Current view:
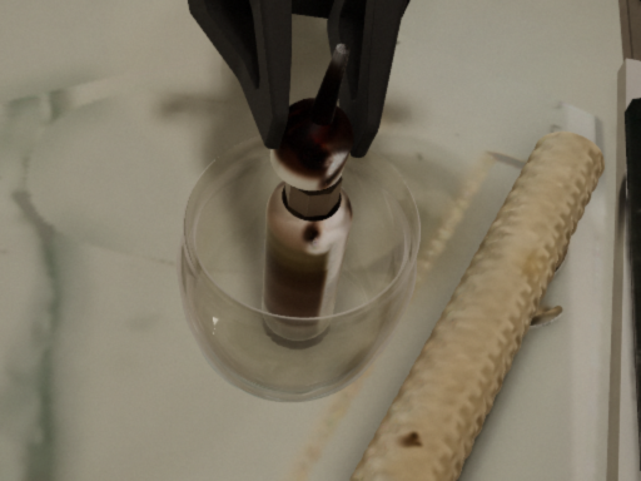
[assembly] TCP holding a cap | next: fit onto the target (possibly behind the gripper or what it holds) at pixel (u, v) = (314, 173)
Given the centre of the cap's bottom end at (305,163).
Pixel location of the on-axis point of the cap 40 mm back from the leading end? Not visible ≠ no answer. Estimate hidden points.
(341,56)
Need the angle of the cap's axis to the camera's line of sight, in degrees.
41 degrees
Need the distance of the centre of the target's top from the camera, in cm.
21.5 cm
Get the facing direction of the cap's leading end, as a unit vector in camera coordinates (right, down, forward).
[-0.22, 0.54, 0.81]
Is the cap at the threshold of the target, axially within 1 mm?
no
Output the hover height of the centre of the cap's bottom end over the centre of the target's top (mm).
4.4 mm
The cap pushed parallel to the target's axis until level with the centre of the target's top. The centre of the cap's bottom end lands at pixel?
(304,173)
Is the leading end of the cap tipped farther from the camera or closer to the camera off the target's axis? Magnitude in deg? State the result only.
closer, 2 degrees
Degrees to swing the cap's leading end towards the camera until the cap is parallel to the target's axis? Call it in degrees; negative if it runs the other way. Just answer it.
-2
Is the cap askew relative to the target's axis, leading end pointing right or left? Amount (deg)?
left, 7 degrees
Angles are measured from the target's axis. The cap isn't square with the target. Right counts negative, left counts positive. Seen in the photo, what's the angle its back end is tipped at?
-7°
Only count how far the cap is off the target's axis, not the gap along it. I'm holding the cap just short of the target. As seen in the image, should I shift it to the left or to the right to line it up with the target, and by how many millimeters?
To the right, 2.8 mm
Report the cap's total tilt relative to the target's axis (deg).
7 degrees
